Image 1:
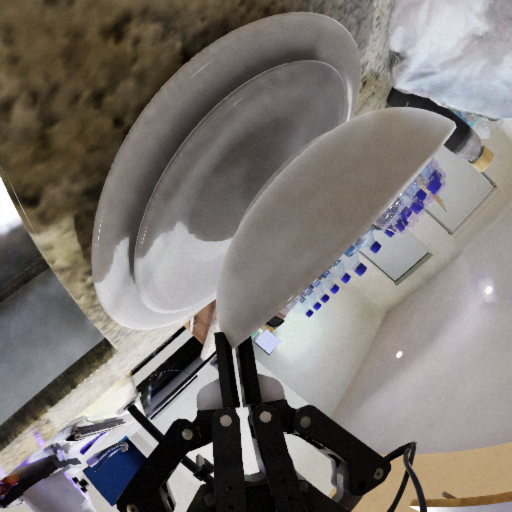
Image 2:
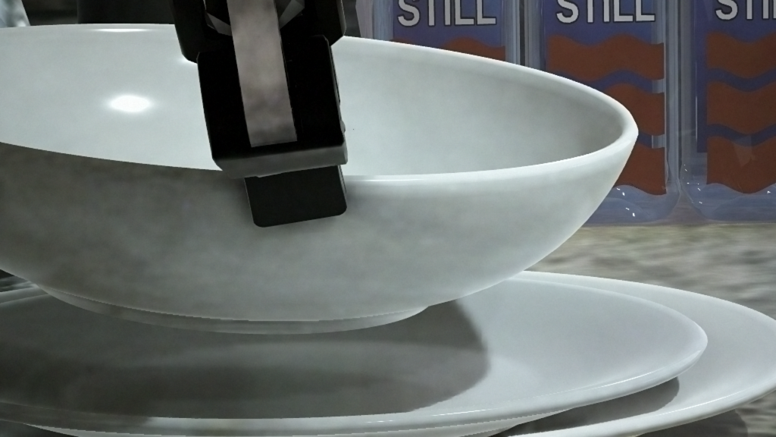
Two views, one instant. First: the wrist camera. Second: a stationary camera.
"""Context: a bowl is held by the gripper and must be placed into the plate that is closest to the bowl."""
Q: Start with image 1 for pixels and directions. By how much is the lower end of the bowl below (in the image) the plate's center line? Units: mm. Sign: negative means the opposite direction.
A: -22.5
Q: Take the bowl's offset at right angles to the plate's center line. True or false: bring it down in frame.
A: True
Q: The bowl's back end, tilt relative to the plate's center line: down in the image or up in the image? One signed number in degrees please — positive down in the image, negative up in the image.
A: 7
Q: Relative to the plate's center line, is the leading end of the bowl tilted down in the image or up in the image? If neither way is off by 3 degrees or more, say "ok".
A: Up
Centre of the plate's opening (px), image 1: x=263, y=205
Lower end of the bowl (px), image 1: x=296, y=190
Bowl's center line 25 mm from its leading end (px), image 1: x=321, y=214
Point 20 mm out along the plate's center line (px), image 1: x=284, y=221
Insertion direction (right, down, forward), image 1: [-0.74, -0.63, 0.22]
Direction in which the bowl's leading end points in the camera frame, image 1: [-0.66, -0.72, 0.20]
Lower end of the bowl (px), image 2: x=233, y=279
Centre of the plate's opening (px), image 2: x=297, y=335
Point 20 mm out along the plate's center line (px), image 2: x=295, y=260
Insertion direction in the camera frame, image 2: [0.02, 0.99, 0.14]
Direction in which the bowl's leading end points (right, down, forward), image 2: [-0.07, 0.97, 0.22]
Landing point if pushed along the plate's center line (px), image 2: x=234, y=327
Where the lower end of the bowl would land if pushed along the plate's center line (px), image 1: x=282, y=180
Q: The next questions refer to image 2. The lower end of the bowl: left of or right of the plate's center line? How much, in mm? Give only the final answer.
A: 16.5 mm left
